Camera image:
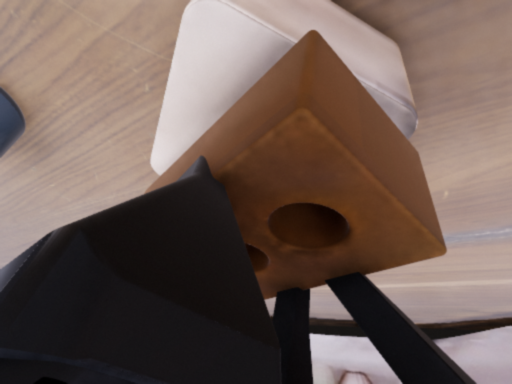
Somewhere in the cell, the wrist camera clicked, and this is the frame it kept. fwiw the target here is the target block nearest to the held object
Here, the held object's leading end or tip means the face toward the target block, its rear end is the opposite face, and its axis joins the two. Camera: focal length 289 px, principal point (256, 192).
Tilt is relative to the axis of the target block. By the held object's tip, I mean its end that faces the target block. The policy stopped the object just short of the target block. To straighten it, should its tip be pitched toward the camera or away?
Its tip should be pitched toward the camera.
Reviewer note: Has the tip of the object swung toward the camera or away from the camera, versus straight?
The tip has swung 4° away from the camera.
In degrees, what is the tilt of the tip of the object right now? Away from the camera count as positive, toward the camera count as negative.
+4°
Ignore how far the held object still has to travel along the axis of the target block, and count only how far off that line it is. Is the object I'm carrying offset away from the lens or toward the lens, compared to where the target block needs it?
It's offset toward the lens.
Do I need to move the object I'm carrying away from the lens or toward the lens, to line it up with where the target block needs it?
I need to move it away from the lens.
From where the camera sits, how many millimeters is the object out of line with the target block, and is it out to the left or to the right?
0.9 mm, to the right
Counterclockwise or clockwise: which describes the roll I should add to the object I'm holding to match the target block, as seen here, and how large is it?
Counterclockwise, 17°.
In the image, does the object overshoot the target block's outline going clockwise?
Yes.
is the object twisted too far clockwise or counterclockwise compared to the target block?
clockwise
